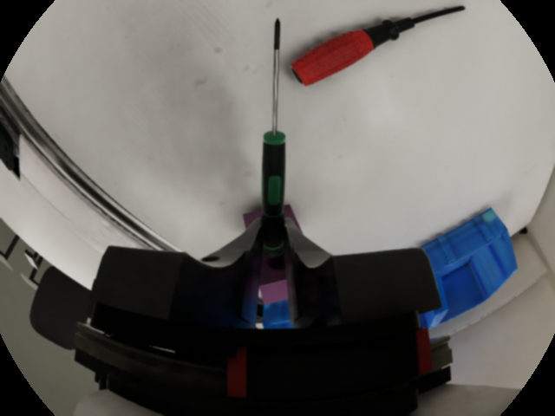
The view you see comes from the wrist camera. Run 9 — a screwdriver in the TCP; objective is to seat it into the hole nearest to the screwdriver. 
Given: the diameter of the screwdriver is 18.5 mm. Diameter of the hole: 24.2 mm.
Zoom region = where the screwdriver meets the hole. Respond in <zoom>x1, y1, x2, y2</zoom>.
<zoom>240, 190, 350, 300</zoom>
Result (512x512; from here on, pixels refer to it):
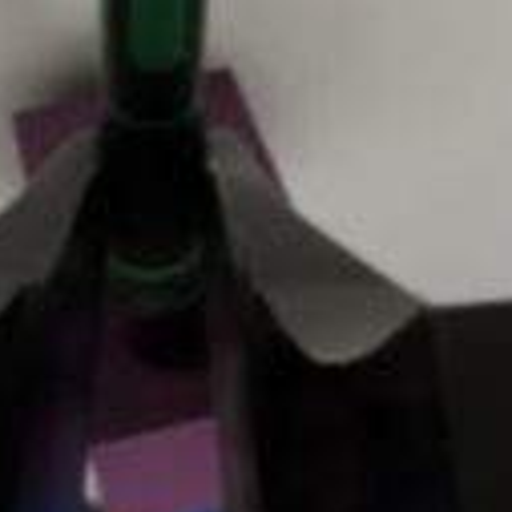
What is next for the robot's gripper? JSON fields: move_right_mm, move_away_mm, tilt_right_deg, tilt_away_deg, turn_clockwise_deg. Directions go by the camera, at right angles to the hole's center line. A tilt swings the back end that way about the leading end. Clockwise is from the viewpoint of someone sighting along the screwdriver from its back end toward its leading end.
{"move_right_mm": 5.2, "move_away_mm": -2.2, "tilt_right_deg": -3, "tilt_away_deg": 5, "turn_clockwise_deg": 0}
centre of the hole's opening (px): (182, 312)
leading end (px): (149, 273)
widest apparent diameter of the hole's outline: 137 px
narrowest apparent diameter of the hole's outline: 114 px
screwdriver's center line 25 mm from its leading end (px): (150, 190)
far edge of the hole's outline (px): (177, 257)
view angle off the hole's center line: 32°
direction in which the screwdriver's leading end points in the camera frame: [-0.03, 0.65, 0.76]
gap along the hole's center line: 9.6 mm
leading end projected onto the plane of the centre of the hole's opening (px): (152, 304)
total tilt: 6°
